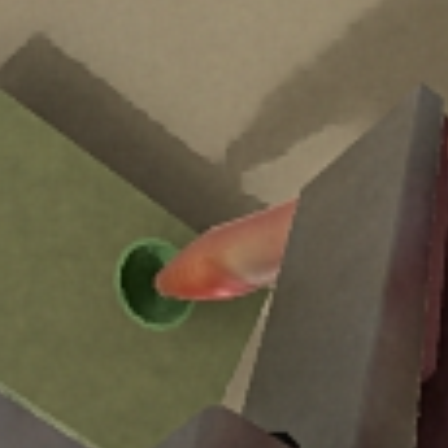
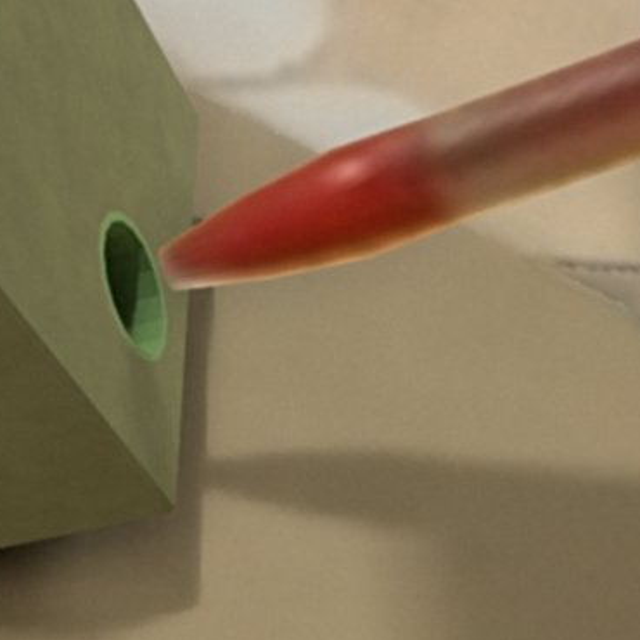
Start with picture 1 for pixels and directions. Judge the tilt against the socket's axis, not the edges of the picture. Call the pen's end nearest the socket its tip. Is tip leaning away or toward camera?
away
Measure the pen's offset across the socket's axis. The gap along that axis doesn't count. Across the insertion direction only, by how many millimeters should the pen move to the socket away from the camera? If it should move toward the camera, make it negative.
+1 mm
